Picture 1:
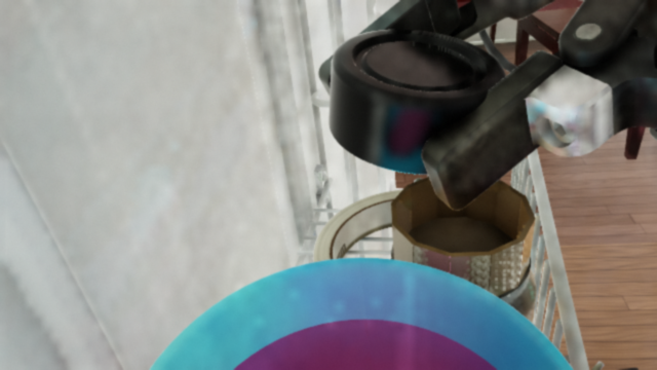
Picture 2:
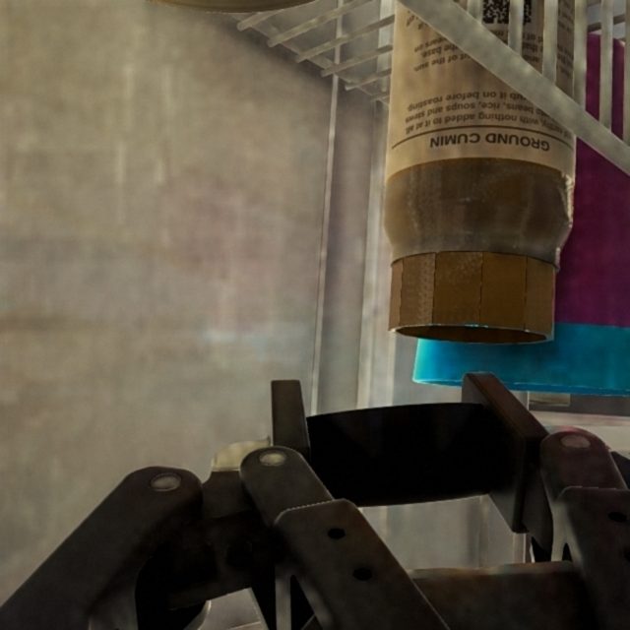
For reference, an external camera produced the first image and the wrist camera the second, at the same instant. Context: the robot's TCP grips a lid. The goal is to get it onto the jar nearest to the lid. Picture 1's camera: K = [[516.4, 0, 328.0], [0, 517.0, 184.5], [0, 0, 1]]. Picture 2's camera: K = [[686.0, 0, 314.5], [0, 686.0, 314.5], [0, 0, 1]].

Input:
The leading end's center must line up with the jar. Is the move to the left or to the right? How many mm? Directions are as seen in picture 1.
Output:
right, 14 mm
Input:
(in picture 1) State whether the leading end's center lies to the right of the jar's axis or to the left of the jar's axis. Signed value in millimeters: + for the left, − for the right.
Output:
+14
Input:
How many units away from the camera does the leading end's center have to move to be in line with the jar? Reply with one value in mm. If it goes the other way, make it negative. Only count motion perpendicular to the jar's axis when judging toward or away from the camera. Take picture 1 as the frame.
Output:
-12
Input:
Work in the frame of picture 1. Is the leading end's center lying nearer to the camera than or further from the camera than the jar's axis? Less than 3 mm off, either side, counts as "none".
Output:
further
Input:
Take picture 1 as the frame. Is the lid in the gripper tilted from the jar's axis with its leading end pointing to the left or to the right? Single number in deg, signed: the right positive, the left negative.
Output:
-11
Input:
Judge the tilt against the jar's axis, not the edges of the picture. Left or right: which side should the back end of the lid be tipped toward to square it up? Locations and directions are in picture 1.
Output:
Left
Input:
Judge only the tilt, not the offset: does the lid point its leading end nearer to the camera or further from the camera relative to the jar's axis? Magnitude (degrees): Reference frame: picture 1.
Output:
further, 2 degrees
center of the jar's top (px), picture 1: (460, 210)
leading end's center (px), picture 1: (408, 127)
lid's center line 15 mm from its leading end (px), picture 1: (416, 76)
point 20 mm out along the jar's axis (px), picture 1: (462, 145)
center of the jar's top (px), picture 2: (470, 335)
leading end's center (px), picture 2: (388, 413)
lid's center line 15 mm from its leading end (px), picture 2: (395, 479)
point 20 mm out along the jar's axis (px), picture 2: (466, 421)
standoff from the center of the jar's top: 20 mm
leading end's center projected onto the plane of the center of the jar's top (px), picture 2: (393, 331)
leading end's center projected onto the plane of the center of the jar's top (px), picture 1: (410, 186)
